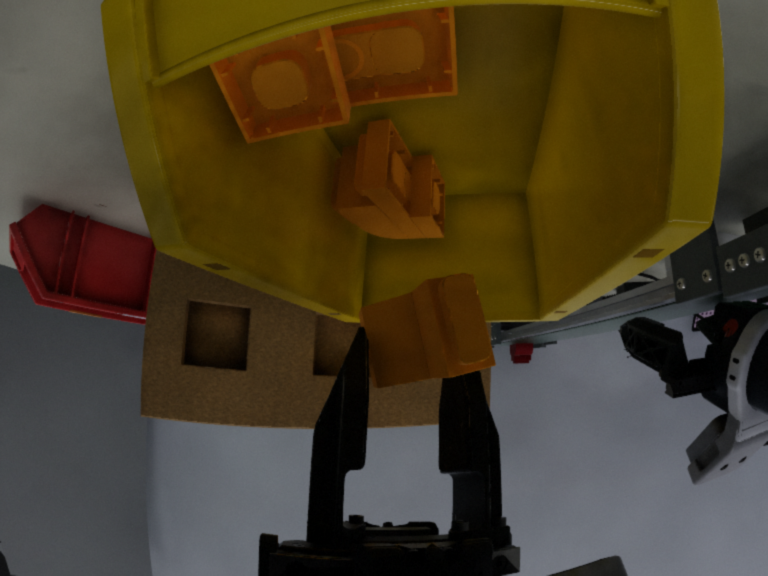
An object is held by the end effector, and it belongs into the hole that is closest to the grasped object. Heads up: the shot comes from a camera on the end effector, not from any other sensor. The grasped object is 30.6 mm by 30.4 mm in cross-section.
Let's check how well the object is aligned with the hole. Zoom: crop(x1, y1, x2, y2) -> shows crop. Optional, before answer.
crop(250, 210, 550, 510)
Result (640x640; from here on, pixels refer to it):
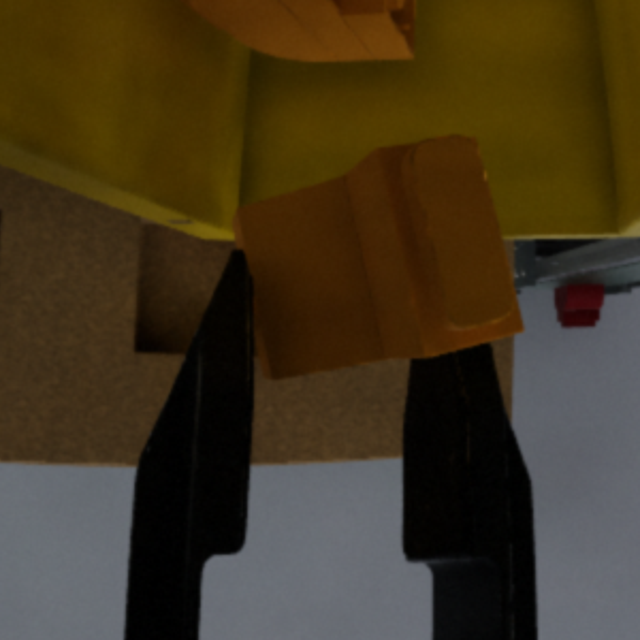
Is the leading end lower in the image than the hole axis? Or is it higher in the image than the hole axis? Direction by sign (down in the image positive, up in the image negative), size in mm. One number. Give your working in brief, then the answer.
Leading end at x=325, y=283, hole at x=202, y=289
Gap along the axis ≈ 69.8 mm
Pushed straight in, it lands at x=213, y=292
Its miss has a component of 4.1 px down in the image
Scale that way ≈ 3.66 px/mm
Offset = 4.1 / 3.66 = 1.1 mm
Answer: 1.1
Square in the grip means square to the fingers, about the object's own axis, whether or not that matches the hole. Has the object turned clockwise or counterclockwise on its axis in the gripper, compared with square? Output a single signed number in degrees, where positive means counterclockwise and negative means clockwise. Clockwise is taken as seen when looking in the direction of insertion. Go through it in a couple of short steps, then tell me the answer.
Across its leading end, its midline runs from x=308, y=206 to x=342, y=361
Square in the fingers, that would run from x=331, y=205 to x=319, y=363
So it's rolled about 17° counterclockwise
Answer: 17
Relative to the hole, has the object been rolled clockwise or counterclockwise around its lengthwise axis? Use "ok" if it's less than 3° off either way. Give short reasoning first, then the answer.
Across its leading end, its midline runs from x=308, y=206 to x=342, y=361
Matched to the hole, that would run from x=326, y=205 to x=324, y=363
So it's rolled about 13° counterclockwise
Answer: Counterclockwise
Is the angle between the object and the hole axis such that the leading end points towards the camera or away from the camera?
Away
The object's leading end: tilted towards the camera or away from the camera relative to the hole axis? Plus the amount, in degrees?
13° away
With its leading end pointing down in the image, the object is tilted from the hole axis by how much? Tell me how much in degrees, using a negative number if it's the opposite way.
5
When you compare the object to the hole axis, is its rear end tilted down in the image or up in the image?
Up
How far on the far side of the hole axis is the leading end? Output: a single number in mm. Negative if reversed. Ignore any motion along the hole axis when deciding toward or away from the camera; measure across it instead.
2.8
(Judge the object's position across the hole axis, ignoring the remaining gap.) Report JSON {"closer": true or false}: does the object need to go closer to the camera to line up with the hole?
{"closer": true}
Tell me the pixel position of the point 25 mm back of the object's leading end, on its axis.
x=359, y=266
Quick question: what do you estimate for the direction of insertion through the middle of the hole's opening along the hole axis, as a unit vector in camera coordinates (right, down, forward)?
[-0.39, 0.18, 0.90]
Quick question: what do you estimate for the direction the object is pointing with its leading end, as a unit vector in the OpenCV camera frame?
[-0.16, 0.25, 0.95]
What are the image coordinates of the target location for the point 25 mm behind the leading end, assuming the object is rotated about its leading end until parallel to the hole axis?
x=393, y=277
